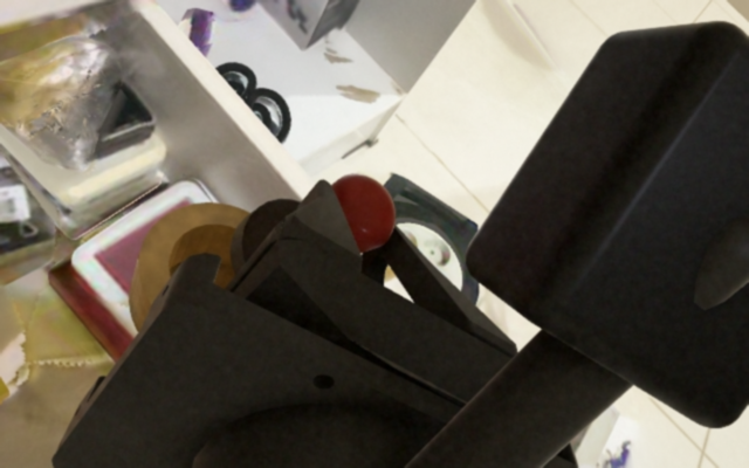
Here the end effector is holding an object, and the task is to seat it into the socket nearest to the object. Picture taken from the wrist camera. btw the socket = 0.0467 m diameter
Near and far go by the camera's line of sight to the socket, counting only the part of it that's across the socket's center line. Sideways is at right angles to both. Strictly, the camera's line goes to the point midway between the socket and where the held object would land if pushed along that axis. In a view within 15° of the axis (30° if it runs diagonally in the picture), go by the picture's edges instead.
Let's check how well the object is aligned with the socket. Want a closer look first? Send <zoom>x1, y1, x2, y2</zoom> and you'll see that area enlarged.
<zoom>10, 28, 450, 468</zoom>
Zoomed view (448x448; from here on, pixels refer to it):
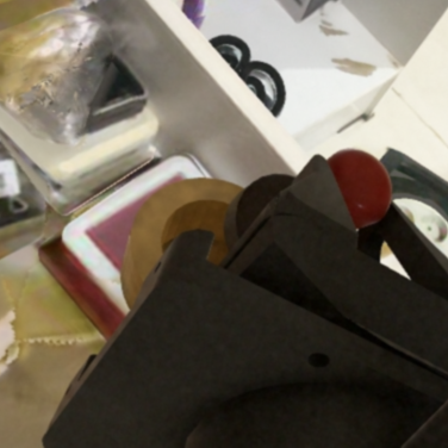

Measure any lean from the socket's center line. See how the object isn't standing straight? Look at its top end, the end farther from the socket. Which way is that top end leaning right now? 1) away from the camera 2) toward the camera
2

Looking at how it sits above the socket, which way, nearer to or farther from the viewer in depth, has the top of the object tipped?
Toward the viewer

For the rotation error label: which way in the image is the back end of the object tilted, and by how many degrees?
Right, 12.7°

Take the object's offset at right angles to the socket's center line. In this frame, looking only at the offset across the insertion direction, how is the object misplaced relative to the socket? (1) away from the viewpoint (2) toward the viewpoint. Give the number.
2

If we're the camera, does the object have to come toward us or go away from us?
away from us

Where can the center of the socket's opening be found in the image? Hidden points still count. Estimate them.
[213, 243]

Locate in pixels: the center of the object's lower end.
[272, 233]

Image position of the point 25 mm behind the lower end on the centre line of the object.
[302, 217]

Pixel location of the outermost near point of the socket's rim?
[188, 283]

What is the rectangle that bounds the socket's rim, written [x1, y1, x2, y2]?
[160, 199, 262, 290]

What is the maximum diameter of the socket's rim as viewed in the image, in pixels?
103

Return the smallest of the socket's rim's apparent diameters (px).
89

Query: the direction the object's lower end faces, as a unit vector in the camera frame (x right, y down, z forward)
[-0.58, 0.28, 0.77]

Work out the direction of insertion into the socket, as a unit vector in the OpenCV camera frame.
[-0.44, 0.48, 0.76]

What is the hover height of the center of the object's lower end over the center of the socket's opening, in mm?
39.5

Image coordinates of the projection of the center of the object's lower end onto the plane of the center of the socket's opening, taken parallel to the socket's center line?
[246, 271]

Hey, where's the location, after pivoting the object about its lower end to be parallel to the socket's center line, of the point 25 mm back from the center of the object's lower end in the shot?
[293, 204]

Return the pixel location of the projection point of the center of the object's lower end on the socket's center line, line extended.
[235, 201]
